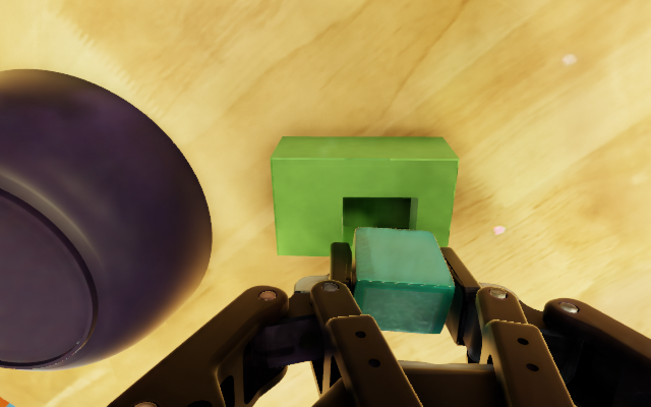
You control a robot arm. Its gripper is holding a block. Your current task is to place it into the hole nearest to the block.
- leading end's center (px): (390, 252)
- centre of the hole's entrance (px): (379, 222)
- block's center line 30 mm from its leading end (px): (398, 302)
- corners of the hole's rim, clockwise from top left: (342, 196), (418, 197), (414, 247), (341, 246)
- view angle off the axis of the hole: 28°
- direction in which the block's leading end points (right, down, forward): [0.03, -0.50, 0.87]
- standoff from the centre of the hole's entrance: 24 mm
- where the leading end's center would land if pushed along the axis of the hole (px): (385, 225)
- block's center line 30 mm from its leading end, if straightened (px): (397, 297)

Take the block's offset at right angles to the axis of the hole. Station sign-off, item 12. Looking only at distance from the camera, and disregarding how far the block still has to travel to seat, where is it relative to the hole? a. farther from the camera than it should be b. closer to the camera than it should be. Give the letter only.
a

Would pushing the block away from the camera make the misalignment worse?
Yes

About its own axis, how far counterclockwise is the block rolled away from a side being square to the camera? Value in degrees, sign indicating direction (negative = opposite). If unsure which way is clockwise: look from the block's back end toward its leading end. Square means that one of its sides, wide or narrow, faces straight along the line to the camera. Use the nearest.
-16

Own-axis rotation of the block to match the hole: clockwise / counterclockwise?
counterclockwise

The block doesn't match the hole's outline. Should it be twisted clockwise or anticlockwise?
anticlockwise

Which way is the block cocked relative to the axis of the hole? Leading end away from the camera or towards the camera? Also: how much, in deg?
towards, 5°

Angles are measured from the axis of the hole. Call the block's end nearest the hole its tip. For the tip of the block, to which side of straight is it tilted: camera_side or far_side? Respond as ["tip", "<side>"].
["tip", "camera_side"]

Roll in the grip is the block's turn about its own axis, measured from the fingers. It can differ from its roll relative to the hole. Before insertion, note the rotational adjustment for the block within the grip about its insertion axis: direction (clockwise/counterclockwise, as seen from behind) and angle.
Counterclockwise, 2°

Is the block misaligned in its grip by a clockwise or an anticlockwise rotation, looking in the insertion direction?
Clockwise
